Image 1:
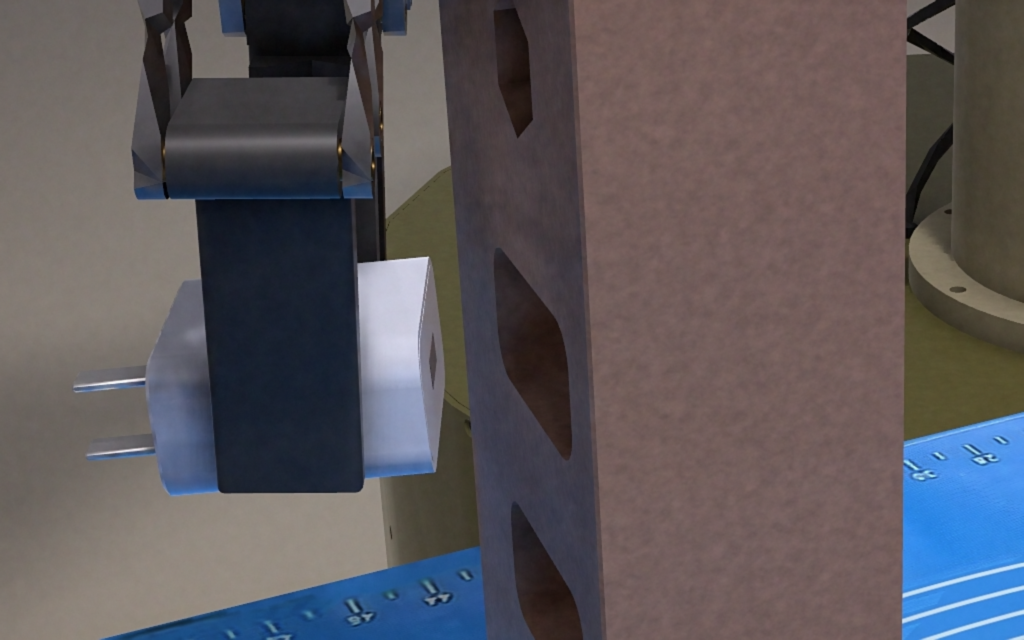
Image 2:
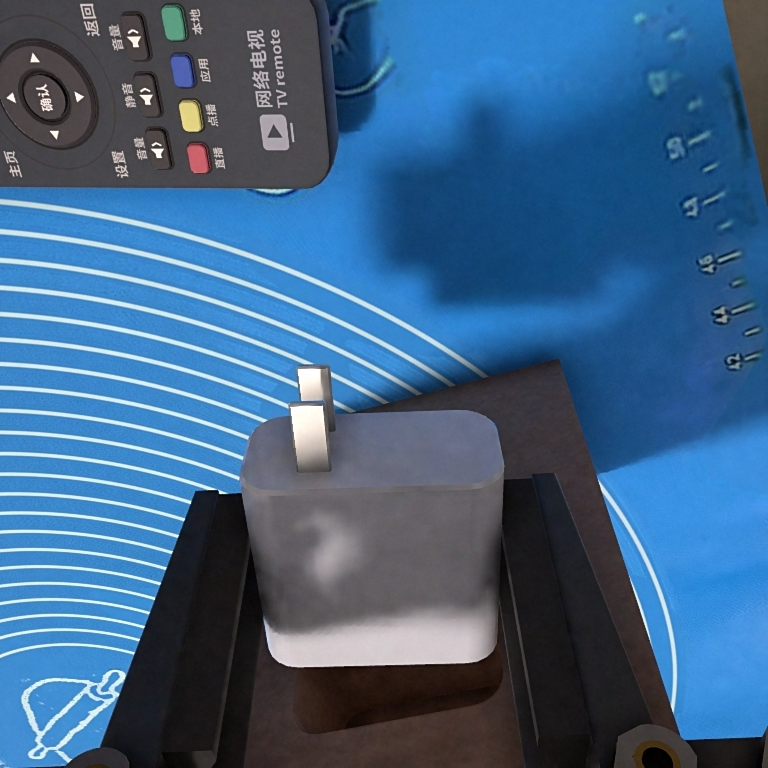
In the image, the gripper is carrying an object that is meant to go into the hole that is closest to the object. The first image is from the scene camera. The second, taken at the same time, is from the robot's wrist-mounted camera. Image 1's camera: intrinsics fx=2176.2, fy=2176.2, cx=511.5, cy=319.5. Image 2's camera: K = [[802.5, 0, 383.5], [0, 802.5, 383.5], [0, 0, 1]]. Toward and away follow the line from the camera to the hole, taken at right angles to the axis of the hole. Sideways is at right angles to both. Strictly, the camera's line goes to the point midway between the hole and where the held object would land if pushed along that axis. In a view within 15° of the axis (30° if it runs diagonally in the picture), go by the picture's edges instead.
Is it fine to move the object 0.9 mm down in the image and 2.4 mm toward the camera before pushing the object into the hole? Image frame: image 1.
Not yet. Tilt the object's rear end 3.8° down in the image and 15.2° toward the camera, pivoting on its leading end. Then make that move, and slide it straight in.
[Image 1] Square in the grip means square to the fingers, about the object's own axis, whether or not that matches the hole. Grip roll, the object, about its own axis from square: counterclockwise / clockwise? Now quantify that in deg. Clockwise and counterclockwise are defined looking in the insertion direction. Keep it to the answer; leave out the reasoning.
Clockwise, 0.7°
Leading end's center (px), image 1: (433, 360)
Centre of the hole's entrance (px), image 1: (530, 349)
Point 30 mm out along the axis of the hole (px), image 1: (361, 377)
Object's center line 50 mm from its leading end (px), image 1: (148, 386)
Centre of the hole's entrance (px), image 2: (395, 668)
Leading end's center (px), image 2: (382, 618)
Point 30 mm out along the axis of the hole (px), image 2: (351, 580)
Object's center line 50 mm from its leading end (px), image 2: (370, 426)
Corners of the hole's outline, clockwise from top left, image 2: (300, 642), (494, 602), (506, 699), (289, 739)
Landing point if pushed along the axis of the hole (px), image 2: (405, 666)
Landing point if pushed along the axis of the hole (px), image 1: (527, 345)
